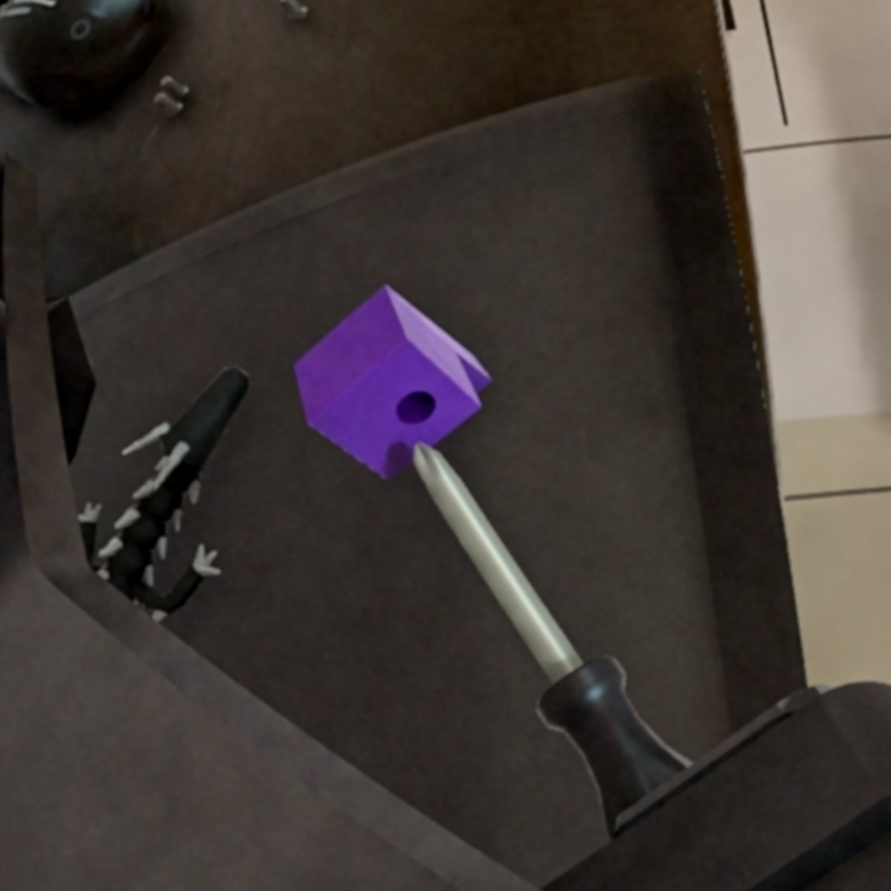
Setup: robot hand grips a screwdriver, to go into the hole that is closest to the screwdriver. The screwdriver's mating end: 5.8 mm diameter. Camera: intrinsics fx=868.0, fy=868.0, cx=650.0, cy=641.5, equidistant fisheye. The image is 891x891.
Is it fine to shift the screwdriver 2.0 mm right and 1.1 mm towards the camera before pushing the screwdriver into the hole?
Not yet. Swing the screwdriver's tail end 10 degrees left and 16 degrees towards the camera, pivoting on its leading end. Then make that move, and guide it straight in.
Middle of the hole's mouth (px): x=415, y=407
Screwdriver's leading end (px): x=418, y=444
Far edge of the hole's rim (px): x=421, y=422
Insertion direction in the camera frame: [-0.41, -0.77, 0.49]
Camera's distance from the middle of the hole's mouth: 16.5 cm
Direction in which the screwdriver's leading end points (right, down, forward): [-0.56, -0.80, 0.20]
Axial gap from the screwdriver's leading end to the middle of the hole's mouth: 8.7 mm
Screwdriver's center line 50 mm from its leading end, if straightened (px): x=505, y=663
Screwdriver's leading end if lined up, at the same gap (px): x=427, y=436
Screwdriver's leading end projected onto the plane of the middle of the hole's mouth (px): x=407, y=416
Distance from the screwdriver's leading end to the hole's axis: 2.3 mm
